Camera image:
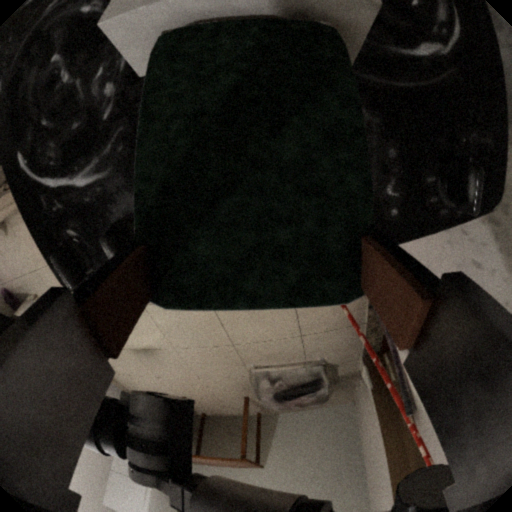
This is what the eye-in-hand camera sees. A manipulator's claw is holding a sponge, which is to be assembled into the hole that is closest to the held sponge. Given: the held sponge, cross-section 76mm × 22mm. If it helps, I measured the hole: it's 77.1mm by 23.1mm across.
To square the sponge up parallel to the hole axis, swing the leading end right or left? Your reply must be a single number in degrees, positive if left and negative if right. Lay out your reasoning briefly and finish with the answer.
Leading end at (247, 33)
50 mm back along its center line: (250, 128)
If it were straight, that would be at (246, 126)
The difference has a component of 4.5 px right
At about 2.95 px/mm, that's 4.5 / 2.95 = 1.5 mm
Its rear end leans asin(1.5 / 50) = 2° that way, so its leading end points left
Answer: -2
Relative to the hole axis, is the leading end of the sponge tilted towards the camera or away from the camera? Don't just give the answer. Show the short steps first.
Leading end at (247, 33)
50 mm back along its center line: (250, 128)
If it were straight, that would be at (246, 126)
The difference has a component of 2.3 px away from the camera
At about 1.31 px/mm, that's 2.3 / 1.31 = 1.8 mm
Its rear end leans asin(1.8 / 50) = 2° that way, so its leading end points towards the camera
Answer: Towards
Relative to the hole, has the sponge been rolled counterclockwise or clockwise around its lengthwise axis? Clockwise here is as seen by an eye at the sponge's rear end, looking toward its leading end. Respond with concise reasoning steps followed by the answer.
Across its leading end, its midline runs from (174, 42) to (321, 36)
Matched to the hole, that would run from (175, 44) to (321, 35)
So it's rolled about 2° clockwise
Answer: Clockwise
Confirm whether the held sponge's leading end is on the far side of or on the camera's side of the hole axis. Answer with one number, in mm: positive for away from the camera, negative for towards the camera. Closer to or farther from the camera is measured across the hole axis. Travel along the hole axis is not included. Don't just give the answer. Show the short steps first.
Leading end at (247, 33), hole at (246, 36)
Gap along the axis ≈ 7.0 mm
Pushed straight in, it lands at (247, 24)
Its miss has a component of 11.3 px towards the camera
Scale that way ≈ 1.49 px/mm
Offset = 11.3 / 1.49 = 7.6 mm
Answer: -7.6
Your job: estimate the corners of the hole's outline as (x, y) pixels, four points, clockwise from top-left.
(159, 31), (334, 23), (324, 54), (174, 60)
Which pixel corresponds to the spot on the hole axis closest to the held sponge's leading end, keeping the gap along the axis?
(246, 45)
